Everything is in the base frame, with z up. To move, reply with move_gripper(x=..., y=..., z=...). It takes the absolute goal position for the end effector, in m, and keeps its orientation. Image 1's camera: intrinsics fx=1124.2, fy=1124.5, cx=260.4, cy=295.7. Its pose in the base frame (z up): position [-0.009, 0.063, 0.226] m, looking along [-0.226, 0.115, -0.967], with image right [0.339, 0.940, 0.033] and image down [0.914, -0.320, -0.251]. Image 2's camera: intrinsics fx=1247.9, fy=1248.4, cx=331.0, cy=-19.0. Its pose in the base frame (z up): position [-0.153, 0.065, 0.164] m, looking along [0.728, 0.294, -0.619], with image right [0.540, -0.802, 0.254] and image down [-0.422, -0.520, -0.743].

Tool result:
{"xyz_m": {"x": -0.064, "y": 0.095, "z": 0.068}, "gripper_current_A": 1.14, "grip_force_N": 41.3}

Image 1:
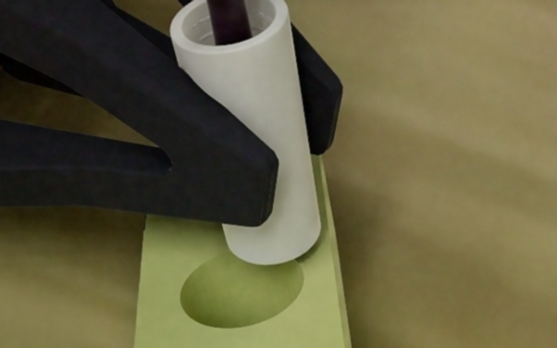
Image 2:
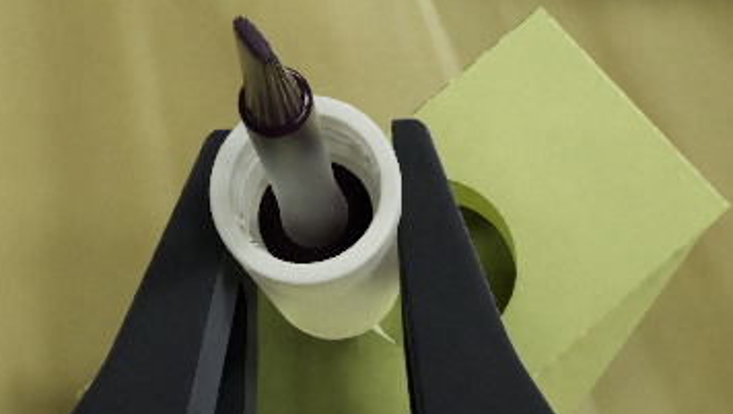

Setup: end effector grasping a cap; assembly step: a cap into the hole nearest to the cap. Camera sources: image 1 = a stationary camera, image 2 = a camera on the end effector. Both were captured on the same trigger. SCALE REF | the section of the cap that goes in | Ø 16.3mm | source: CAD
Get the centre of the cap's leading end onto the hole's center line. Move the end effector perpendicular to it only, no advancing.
move_gripper(x=-0.058, y=0.087, z=0.073)
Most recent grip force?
41.3 N
